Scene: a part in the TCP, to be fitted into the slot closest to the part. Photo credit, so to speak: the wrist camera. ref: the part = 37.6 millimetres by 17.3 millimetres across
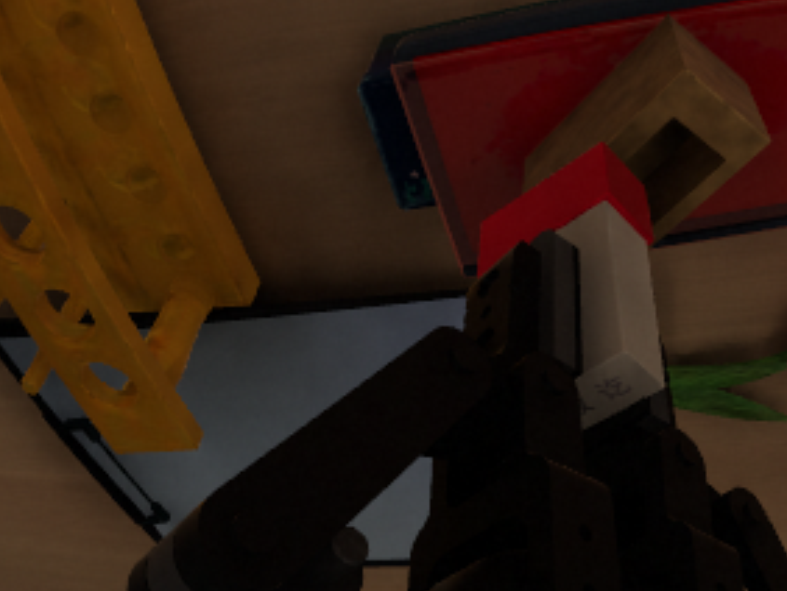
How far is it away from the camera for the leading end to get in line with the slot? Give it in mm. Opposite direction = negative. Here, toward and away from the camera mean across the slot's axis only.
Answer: 4.7
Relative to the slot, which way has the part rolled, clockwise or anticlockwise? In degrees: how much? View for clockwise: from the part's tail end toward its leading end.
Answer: 11° clockwise
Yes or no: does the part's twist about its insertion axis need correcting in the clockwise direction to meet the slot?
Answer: No
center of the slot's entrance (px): (645, 189)
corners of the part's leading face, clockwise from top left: (479, 221), (602, 139), (645, 186), (525, 263)
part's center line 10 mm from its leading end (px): (563, 230)
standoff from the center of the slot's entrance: 10.0 mm
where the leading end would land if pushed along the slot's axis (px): (561, 181)
